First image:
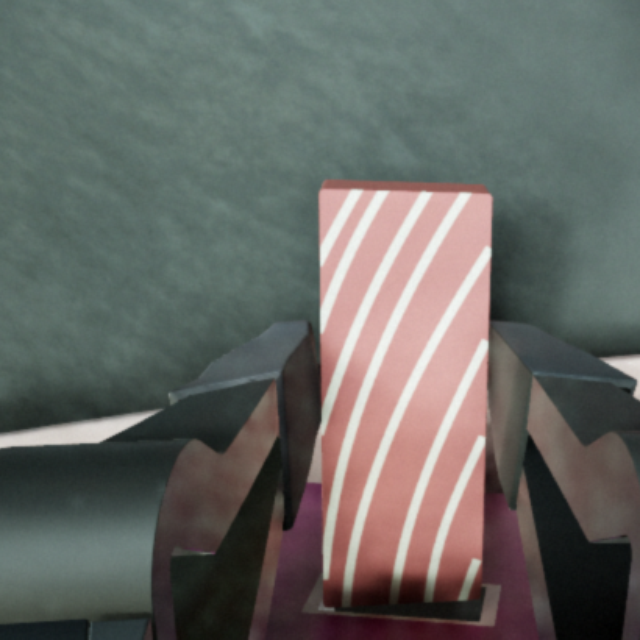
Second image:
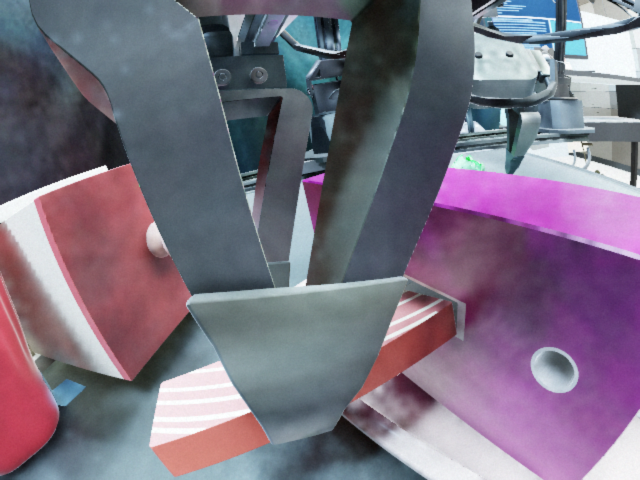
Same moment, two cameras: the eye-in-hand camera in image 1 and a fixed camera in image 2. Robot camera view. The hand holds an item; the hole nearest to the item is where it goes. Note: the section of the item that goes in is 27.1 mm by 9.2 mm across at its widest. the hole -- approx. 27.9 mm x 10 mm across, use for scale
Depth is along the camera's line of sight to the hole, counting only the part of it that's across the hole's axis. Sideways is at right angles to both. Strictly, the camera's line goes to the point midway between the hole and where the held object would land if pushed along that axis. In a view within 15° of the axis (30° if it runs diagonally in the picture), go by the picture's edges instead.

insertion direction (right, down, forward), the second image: [0.86, -0.34, 0.37]
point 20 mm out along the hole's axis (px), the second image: (360, 333)
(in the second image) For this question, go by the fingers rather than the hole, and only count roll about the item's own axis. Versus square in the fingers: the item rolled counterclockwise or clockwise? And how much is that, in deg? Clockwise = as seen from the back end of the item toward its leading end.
1° counterclockwise
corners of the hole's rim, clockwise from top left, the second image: (385, 267), (457, 302), (456, 334), (389, 295)
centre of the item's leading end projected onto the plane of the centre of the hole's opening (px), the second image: (421, 306)
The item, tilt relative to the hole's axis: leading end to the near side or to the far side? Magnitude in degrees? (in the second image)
1° to the near side
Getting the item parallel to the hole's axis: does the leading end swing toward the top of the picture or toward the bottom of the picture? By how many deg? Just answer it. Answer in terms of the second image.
1° up
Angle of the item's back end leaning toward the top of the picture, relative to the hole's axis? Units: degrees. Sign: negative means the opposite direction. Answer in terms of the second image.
1
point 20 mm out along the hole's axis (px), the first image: (402, 491)
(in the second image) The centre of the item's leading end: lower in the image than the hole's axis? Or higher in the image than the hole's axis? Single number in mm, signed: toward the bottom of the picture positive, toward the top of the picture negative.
2
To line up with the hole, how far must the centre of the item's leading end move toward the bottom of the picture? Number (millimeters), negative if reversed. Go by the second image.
-2
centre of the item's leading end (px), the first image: (402, 589)
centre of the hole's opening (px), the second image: (418, 298)
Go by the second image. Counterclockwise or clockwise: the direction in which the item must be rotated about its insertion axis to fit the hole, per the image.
clockwise
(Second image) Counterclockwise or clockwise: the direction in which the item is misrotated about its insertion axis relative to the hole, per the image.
counterclockwise
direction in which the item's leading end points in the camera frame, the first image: [-0.03, 0.98, 0.18]
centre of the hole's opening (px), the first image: (403, 598)
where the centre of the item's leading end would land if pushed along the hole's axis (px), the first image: (402, 589)
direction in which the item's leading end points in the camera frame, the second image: [0.88, -0.33, 0.35]
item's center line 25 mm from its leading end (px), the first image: (403, 457)
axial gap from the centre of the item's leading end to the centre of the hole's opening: 0 mm
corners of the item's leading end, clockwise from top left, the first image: (326, 577), (475, 571), (481, 601), (323, 609)
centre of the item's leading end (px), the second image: (420, 306)
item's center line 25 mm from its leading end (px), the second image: (344, 349)
